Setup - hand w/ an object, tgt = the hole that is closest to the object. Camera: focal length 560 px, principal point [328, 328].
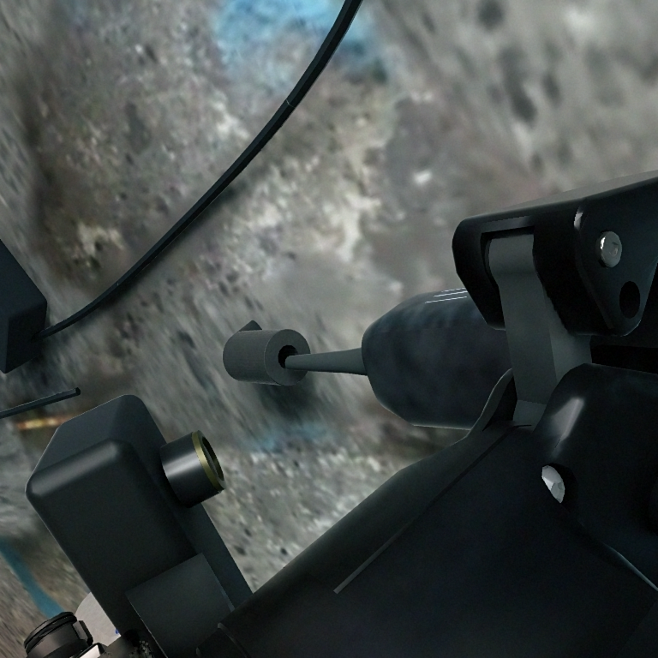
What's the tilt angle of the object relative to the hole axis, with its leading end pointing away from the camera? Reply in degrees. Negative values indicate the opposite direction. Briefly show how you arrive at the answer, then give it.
If it were straight, the object would be seen about 35° from end-on
It's seen about 39° from end-on
Its back end leans 39 - 35 = 4° farther from the camera, so its leading end points closer to the camera
Answer: -4
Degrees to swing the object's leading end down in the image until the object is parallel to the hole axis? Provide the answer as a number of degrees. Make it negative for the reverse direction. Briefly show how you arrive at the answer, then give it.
Leading end at [290, 363]
50 mm back along its center line: [359, 361]
If it were straight, that would be at [353, 365]
The difference has a component of 4.5 px up in the image
At about 2.2 px/mm, that's 4.5 / 2.2 = 2.0 mm
Its back end leans asin(2.0 / 50) = 2° that way, so its leading end points down in the image
Answer: -2
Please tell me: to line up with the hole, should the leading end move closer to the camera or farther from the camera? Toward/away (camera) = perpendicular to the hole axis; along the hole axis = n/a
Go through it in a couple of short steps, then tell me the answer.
Leading end at [290, 363], hole at [288, 357]
Gap along the axis ≈ 6.6 mm
Pushed straight in, it lands at [283, 362]
Its miss has a component of 4.7 px closer to the camera
Scale that way ≈ 1.55 px/mm
Offset = 4.7 / 1.55 = 3.0 mm
Answer: farther
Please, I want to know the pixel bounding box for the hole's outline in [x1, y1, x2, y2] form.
[278, 344, 298, 369]
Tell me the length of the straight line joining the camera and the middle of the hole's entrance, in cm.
30.1 cm
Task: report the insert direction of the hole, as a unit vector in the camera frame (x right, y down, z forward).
[-0.62, 0.02, 0.78]
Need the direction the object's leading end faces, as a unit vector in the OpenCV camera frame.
[-0.68, 0.06, 0.73]
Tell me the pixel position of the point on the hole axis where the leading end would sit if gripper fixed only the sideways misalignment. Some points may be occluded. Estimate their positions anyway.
[295, 357]
